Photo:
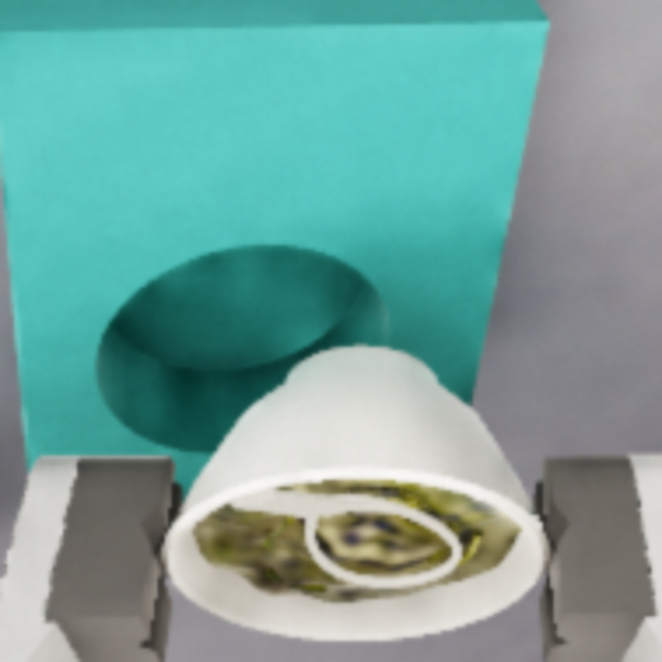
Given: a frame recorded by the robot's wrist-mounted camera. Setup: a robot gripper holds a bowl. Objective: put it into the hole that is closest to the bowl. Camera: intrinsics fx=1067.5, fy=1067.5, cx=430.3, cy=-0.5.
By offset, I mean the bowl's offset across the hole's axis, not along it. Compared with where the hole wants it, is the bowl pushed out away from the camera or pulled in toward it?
Pulled in
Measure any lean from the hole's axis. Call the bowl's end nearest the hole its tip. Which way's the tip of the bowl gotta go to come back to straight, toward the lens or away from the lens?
Away
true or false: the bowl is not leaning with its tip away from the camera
true
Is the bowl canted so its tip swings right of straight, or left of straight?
Right
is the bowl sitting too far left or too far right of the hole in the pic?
too far right
